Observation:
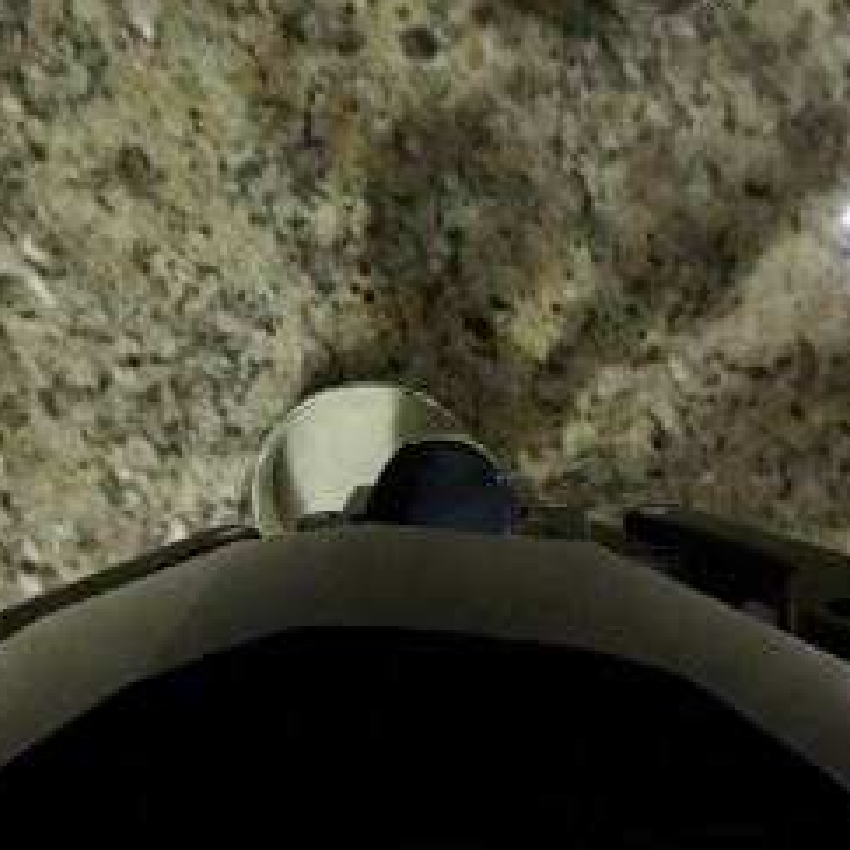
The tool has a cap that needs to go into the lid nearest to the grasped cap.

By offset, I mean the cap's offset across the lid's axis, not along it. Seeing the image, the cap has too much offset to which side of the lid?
The right
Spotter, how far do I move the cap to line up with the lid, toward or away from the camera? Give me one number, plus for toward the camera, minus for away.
-3 mm
